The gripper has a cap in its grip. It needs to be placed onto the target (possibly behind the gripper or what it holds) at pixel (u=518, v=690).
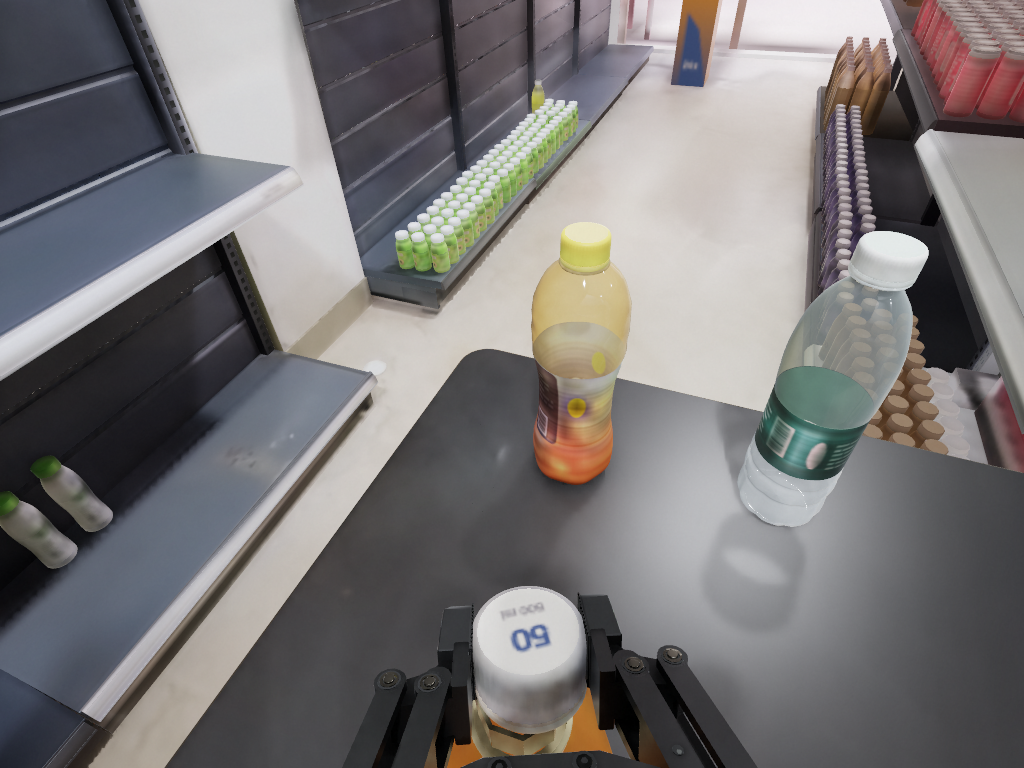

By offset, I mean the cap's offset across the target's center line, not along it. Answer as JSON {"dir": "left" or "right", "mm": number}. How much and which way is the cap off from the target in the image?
{"dir": "right", "mm": 4}

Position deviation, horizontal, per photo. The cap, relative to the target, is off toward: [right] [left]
Right

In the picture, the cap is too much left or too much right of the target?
Too much right

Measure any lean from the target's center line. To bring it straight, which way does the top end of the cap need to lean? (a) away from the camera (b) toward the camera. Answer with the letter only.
b
